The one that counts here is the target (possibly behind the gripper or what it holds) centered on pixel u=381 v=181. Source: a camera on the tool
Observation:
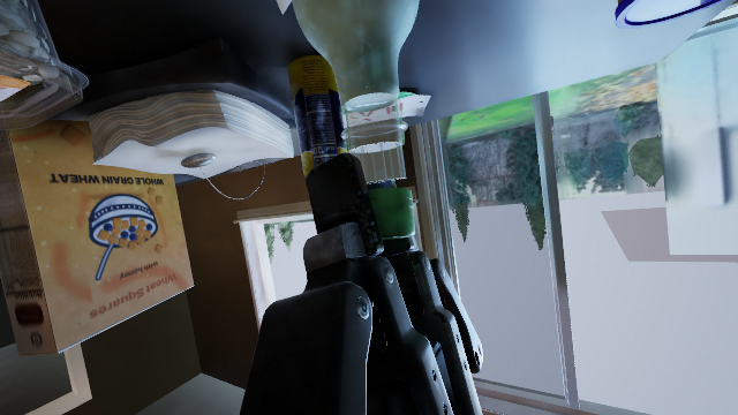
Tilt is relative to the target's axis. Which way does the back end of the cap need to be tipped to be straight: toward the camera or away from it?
The back end needs to be tipped away from the camera.

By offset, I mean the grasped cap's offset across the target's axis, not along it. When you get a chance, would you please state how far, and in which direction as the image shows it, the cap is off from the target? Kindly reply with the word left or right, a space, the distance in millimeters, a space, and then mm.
left 1.7 mm

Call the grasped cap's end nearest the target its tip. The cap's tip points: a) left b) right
b

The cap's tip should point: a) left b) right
a
